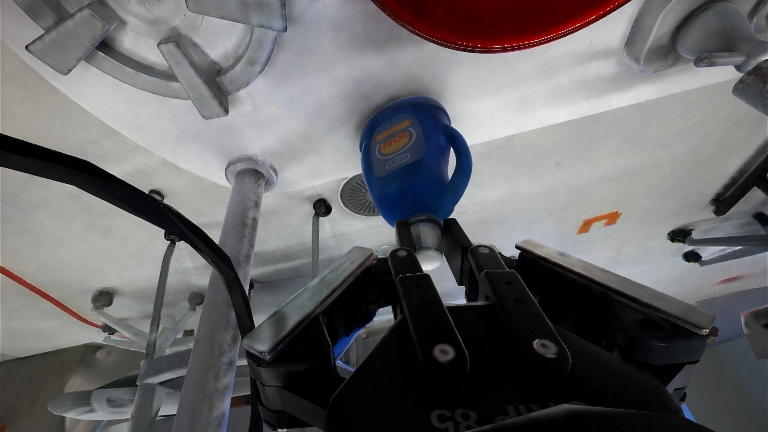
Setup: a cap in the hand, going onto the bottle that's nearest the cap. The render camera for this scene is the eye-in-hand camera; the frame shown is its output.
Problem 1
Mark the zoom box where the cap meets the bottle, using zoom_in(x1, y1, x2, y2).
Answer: zoom_in(360, 190, 460, 290)
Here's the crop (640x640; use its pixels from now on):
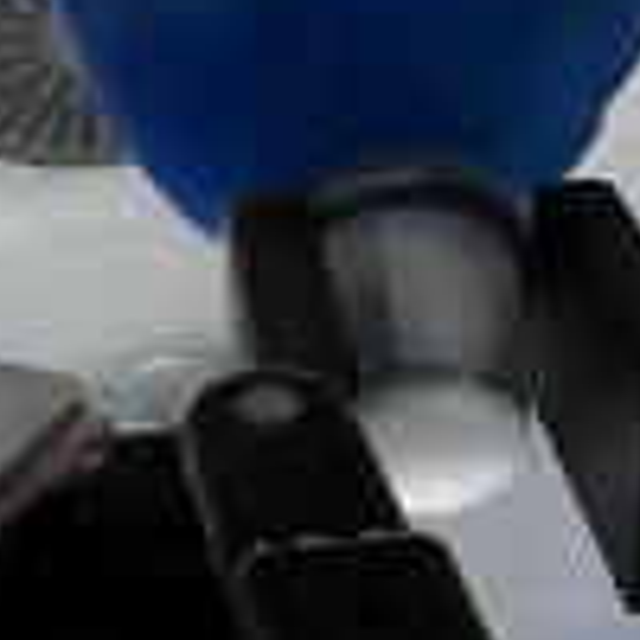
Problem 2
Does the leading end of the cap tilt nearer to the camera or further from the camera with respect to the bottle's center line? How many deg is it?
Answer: 12 deg further
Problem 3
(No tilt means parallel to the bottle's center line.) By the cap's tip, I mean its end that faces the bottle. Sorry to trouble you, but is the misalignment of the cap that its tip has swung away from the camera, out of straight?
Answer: Yes
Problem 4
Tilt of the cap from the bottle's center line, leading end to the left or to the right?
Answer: Right
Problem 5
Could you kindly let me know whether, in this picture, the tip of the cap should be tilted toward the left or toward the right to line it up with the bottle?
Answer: The tip should be tilted toward the left.
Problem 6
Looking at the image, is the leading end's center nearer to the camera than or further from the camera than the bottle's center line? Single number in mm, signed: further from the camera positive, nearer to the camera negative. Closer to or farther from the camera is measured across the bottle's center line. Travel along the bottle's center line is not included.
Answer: -1
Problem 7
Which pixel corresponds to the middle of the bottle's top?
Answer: (389, 213)
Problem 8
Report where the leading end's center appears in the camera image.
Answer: (398, 252)
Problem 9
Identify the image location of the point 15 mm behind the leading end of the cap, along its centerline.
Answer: (412, 370)
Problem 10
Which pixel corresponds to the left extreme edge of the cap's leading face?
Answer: (262, 274)
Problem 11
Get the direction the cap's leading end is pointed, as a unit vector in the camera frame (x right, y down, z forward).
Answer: [0.01, -0.67, 0.75]
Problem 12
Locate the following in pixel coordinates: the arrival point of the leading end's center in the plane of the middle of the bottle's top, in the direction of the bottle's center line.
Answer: (389, 210)
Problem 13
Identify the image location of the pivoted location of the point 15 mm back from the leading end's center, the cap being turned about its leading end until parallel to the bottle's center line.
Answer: (429, 388)
